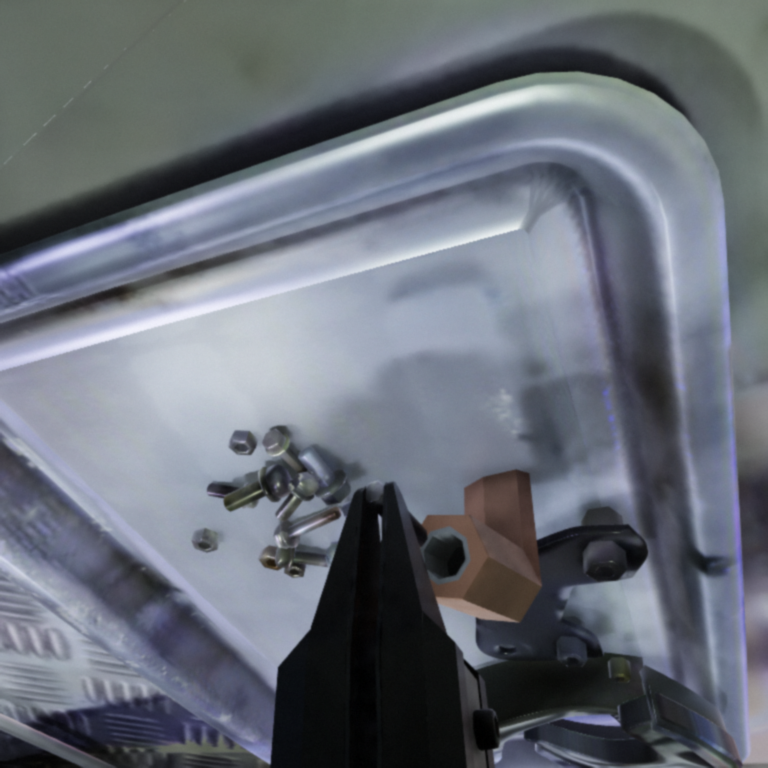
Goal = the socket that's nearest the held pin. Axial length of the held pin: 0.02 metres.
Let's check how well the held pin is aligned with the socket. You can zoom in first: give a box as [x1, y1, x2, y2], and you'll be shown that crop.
[340, 450, 510, 620]
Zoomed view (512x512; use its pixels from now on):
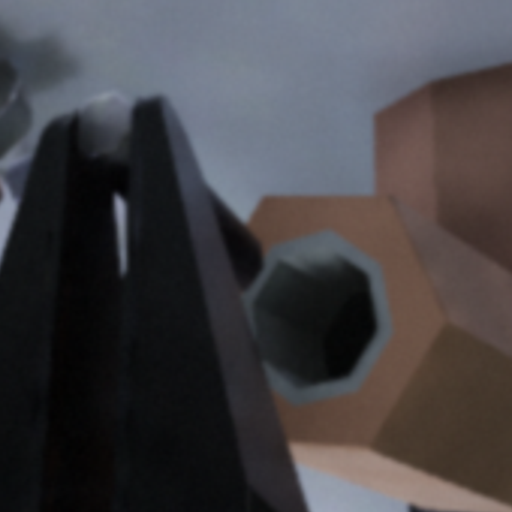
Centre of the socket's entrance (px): [313, 316]
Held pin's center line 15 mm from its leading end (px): [135, 161]
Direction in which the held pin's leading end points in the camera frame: [0.45, 0.60, 0.66]
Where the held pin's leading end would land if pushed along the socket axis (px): [266, 281]
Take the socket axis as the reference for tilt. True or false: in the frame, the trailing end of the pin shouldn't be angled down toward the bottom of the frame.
False
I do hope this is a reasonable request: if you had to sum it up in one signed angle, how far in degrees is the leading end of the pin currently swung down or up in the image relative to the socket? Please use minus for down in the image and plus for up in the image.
-11°
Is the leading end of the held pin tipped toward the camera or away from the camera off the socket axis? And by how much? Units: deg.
Toward, 5 deg
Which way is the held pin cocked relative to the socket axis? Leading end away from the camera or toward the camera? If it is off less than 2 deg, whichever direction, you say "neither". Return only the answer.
Toward
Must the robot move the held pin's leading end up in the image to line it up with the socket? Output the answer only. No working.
No
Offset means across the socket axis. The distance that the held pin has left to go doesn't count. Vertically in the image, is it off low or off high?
High
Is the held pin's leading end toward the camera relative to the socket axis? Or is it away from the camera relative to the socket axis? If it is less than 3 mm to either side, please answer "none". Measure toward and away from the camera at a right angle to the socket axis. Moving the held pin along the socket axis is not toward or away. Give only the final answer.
Away
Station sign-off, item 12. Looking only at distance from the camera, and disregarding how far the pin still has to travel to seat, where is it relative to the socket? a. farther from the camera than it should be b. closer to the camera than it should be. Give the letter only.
a
